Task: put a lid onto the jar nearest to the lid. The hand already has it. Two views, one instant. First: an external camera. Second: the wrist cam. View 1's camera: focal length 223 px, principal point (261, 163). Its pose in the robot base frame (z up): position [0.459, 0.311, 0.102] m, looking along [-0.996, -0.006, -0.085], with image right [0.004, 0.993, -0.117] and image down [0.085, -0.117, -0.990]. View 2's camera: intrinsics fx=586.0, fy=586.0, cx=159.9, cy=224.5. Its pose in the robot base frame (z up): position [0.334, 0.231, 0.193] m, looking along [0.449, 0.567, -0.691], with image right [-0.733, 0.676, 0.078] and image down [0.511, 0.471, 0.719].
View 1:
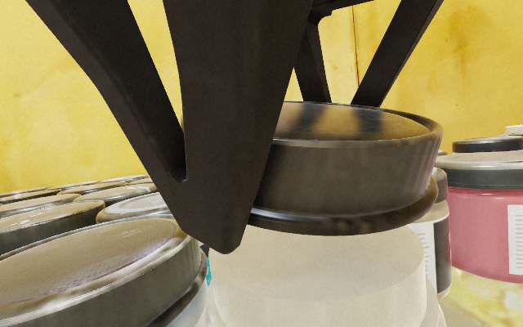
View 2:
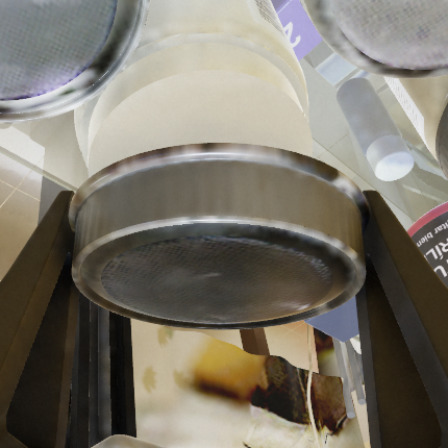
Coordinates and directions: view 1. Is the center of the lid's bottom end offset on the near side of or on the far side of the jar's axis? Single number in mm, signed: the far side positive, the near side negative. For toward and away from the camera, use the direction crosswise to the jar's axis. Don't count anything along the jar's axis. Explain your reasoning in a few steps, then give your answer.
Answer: View 1: leading end at (297, 161), jar at (305, 233)
View 2: leading end at (215, 227), jar at (200, 168)
Let g be the gap along the axis, d the offset away from view 1's camera, and s the offset to the right in view 1
s ≈ -0.4 mm
In view 1 it looks 21.7 mm out along the axis: 0.92 g + 0.39 d = 21.7
In view 2 it looks 0.8 mm across the axis (right is positive): 0.92 d + 0.39 s = 0.8
Solving: g = 23.1 mm, d = 1.0 mm
=> 1.0
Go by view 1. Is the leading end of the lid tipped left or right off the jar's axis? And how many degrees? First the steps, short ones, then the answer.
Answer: Leading end at (297, 161)
10 mm back along its center line: (299, 130)
If it were straight, that would be at (293, 129)
The difference has a component of 5.7 px right
At about 3.33 px/mm, that's 5.7 / 3.33 = 1.7 mm
Its back end leans asin(1.7 / 10) = 10° that way, so its leading end points left
=> 10 deg left
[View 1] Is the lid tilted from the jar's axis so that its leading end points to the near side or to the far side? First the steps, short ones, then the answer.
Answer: If it were straight, the lid would be seen about 85° from end-on
It's seen about 70° from end-on
Its back end leans 85 - 70 = 15° to the near side, so its leading end points to the far side
=> far side
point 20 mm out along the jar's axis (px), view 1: (299, 171)
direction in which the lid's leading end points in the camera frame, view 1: [-0.02, 0.93, 0.36]
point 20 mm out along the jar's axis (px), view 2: (210, 221)
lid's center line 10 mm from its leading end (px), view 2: (215, 265)
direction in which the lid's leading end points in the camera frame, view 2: [0.04, -0.89, 0.46]
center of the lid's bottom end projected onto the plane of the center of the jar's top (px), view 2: (203, 166)
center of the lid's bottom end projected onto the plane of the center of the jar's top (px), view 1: (304, 232)
